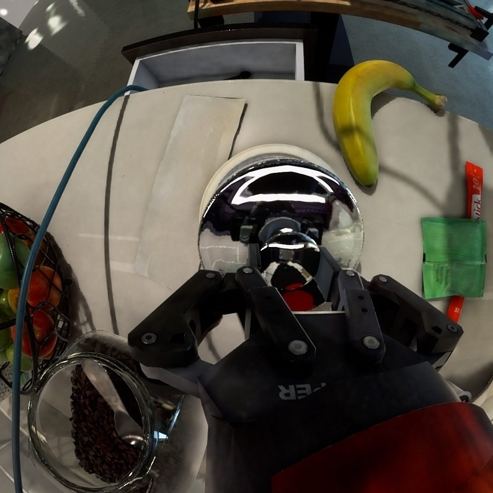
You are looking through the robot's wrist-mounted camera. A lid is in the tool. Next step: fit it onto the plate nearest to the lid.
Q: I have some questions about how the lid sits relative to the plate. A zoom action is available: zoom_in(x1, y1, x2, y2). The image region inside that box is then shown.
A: zoom_in(100, 90, 400, 390)
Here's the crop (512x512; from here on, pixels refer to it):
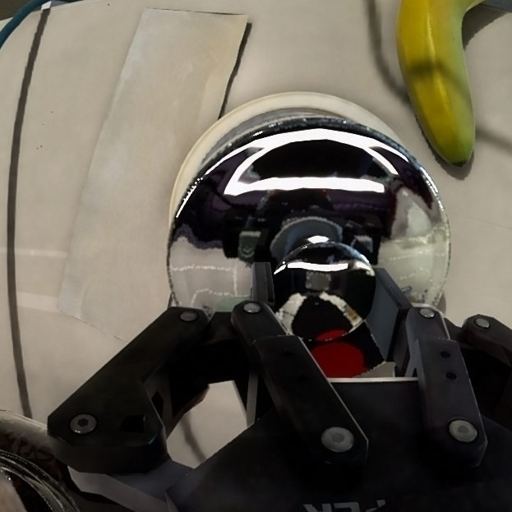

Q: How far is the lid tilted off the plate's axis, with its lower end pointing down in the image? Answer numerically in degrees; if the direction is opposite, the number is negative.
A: -21

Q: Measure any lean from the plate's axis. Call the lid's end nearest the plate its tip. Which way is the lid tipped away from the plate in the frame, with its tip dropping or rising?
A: rising

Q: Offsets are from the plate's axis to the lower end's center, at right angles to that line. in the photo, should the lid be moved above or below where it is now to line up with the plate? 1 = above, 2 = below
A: 1

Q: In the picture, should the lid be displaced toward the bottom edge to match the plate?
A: No
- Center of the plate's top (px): [299, 217]
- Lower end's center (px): [309, 255]
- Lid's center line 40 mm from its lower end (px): [322, 292]
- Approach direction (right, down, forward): [0.15, -0.03, 0.99]
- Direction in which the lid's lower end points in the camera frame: [0.01, -0.39, 0.92]

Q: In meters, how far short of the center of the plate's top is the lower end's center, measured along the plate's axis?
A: Hard to tell when looking along the axis: about 0.0240 to 0.0480 m. A look from the side would help.
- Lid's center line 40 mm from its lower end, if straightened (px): [309, 255]
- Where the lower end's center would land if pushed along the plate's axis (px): [309, 254]
